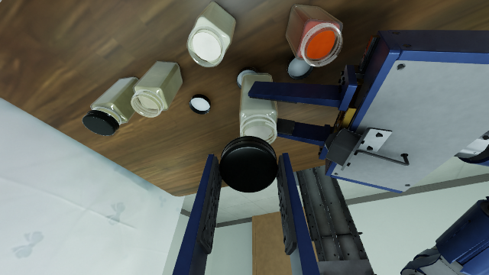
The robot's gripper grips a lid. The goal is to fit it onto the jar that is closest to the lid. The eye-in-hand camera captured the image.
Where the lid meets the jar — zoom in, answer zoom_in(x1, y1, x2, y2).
zoom_in(140, 50, 300, 210)
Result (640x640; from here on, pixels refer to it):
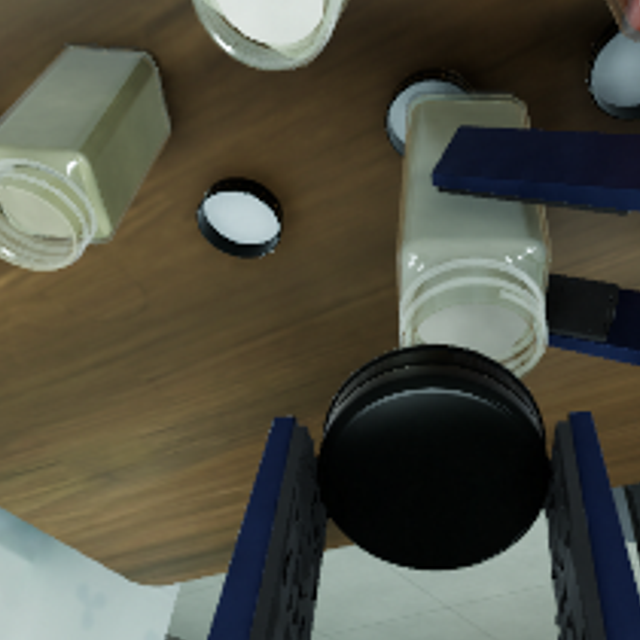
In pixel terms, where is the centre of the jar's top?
[473, 350]
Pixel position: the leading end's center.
[433, 443]
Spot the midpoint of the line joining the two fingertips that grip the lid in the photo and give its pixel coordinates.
[433, 465]
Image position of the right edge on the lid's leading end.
[545, 441]
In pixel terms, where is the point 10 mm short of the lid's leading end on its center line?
[432, 474]
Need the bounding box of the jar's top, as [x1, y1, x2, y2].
[403, 299, 545, 395]
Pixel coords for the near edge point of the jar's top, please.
[474, 298]
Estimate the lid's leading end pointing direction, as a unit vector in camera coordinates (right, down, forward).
[0.04, -0.41, 0.91]
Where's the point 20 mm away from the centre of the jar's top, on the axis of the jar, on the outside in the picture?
[476, 413]
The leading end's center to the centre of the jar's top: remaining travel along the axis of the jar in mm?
43 mm
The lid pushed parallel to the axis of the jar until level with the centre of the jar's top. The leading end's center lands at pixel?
[434, 291]
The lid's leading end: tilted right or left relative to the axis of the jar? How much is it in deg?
Left, 0.1°
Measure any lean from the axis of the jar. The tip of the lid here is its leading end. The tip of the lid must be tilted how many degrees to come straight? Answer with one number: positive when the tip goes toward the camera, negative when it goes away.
+22.5°
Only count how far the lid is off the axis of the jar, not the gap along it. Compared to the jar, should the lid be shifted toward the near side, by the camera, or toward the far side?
Toward the far side, 20 mm.
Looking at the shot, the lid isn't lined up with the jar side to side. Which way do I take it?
Right
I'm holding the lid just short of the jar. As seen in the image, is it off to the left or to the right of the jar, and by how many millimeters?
To the left, 9 mm
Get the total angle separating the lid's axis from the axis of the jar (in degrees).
22.5°
